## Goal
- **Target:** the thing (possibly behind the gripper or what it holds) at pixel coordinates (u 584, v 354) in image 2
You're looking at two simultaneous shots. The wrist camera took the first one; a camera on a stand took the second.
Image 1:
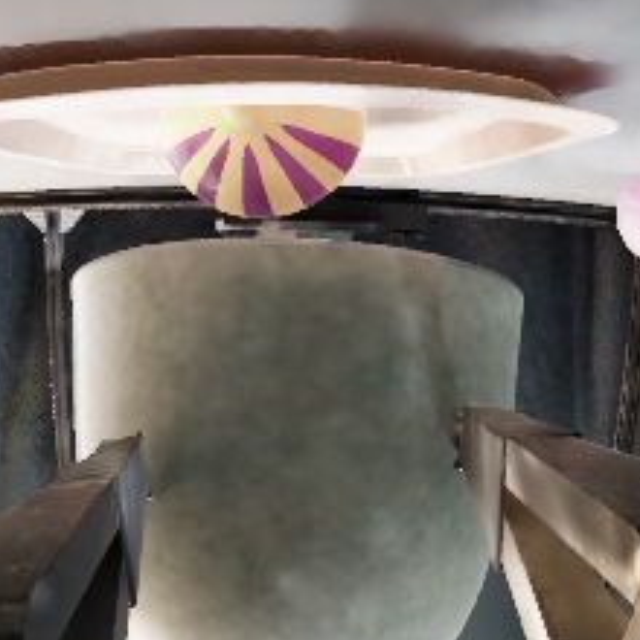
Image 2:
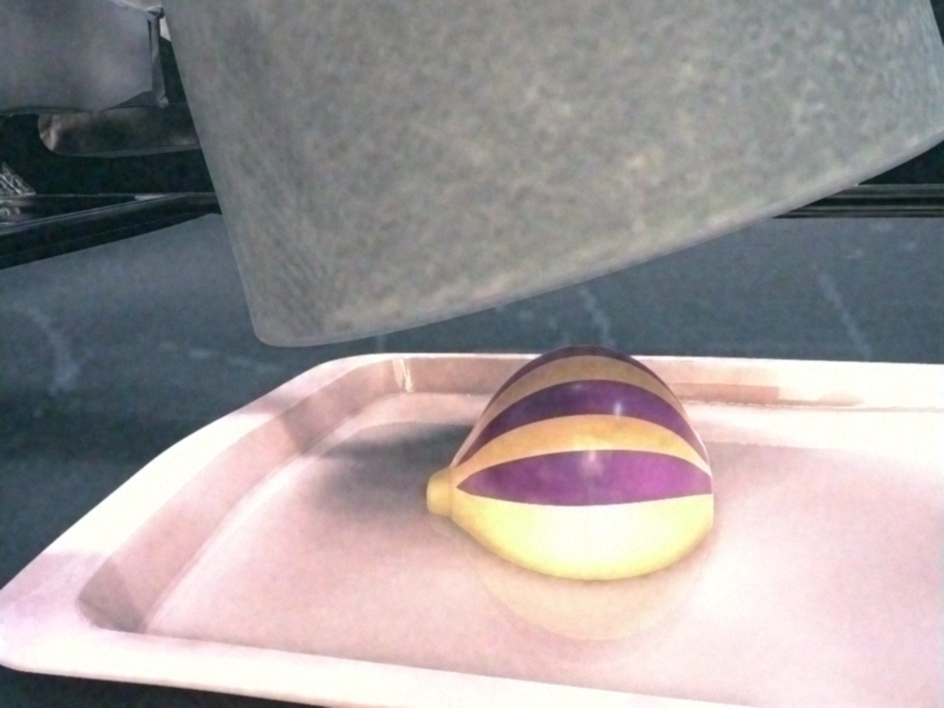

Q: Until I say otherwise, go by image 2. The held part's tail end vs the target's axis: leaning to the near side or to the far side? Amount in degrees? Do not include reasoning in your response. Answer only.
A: Far side, 1°
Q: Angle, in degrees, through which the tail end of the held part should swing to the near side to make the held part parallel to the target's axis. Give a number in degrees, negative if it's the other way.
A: 1
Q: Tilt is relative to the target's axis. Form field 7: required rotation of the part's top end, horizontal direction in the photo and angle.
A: Right, 16°
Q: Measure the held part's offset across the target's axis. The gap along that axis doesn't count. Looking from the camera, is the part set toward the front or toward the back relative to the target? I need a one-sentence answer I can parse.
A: It is set toward the back.
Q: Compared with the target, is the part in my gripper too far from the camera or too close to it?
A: It's too far from the camera.
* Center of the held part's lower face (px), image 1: (297, 292)
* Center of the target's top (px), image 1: (259, 214)
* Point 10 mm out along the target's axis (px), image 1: (259, 250)
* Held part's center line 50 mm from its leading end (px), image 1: (292, 471)
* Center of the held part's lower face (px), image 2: (587, 224)
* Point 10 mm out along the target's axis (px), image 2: (584, 299)
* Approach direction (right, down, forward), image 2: [0.03, 0.97, 0.26]
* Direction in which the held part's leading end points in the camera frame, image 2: [0.31, 0.93, 0.20]
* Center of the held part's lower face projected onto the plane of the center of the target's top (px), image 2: (587, 339)
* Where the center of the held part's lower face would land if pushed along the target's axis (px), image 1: (298, 215)
